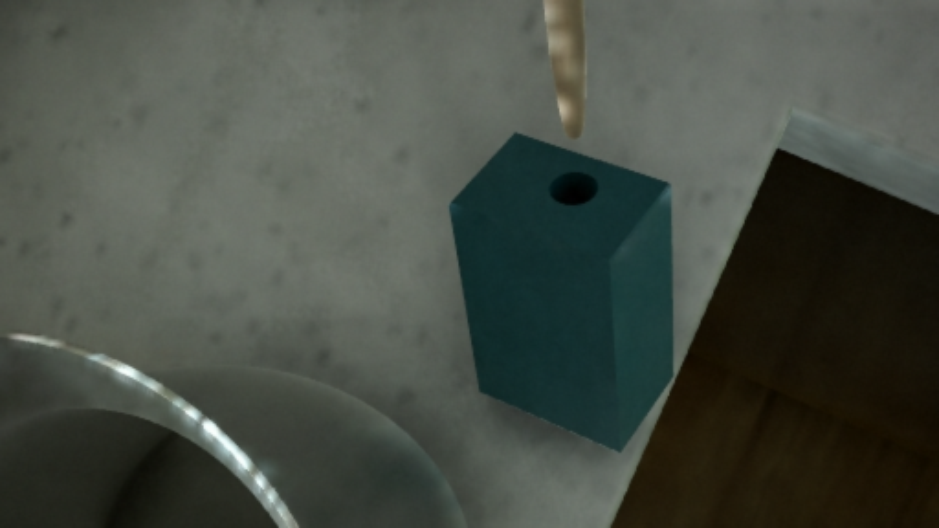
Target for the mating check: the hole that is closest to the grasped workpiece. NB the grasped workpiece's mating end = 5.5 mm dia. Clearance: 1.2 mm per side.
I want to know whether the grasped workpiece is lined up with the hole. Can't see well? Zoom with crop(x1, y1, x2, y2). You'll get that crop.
crop(360, 0, 750, 390)
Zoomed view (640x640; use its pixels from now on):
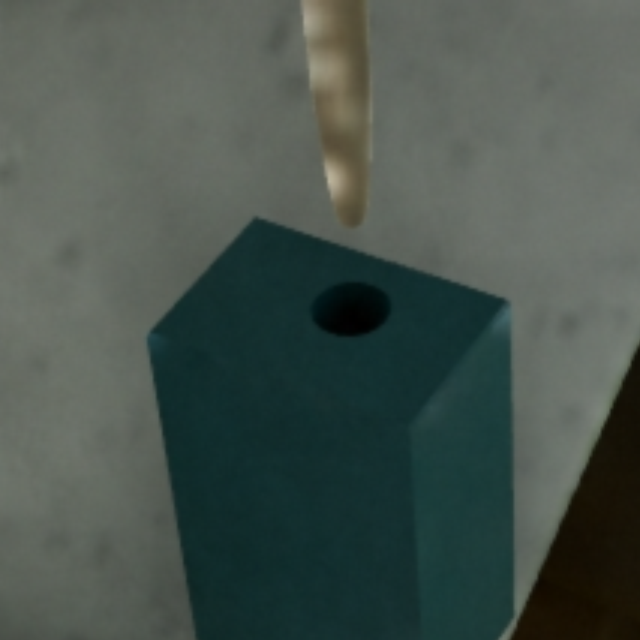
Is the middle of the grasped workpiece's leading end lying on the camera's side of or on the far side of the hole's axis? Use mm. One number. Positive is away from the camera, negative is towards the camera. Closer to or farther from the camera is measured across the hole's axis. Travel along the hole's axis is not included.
-9
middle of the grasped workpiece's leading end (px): (352, 223)
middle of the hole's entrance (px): (351, 308)
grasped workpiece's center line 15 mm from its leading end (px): (341, 87)
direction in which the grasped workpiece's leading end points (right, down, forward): [0.12, 0.72, 0.69]
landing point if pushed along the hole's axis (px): (363, 367)
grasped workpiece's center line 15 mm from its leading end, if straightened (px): (342, 88)
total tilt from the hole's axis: 1°
